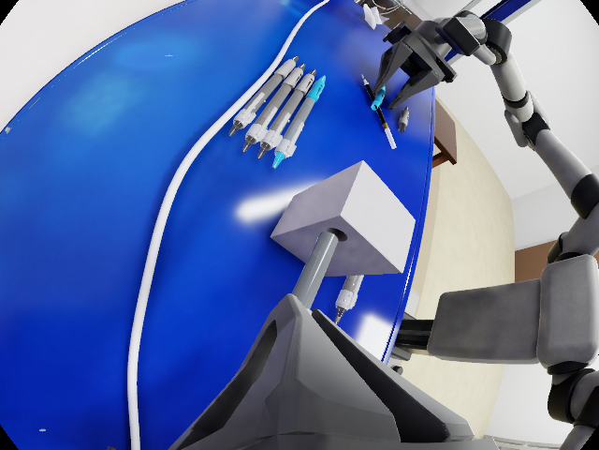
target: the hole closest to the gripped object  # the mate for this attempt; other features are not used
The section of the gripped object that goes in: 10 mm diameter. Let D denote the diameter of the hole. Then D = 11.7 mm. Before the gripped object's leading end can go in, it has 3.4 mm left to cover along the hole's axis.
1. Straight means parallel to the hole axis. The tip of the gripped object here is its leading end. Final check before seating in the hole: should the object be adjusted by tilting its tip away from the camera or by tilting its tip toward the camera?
It should be adjusted by tilting its tip 3° toward the camera.
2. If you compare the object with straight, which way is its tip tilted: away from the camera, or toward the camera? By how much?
Away from the camera, 3 degrees
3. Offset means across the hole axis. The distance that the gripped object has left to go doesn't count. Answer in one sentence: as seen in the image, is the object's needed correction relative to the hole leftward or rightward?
Its needed correction is rightward.
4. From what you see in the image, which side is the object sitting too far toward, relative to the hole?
The left
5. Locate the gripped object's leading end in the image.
(328, 237)
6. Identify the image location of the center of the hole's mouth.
(336, 234)
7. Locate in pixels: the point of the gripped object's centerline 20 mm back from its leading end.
(313, 272)
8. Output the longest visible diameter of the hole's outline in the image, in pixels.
23
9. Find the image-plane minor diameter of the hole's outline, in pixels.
11
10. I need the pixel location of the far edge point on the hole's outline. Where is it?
(334, 239)
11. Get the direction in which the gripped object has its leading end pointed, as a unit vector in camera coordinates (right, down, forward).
[0.40, -0.77, 0.50]
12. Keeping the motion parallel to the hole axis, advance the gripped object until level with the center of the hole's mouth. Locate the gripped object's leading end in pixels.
(331, 231)
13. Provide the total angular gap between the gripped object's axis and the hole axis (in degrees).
3
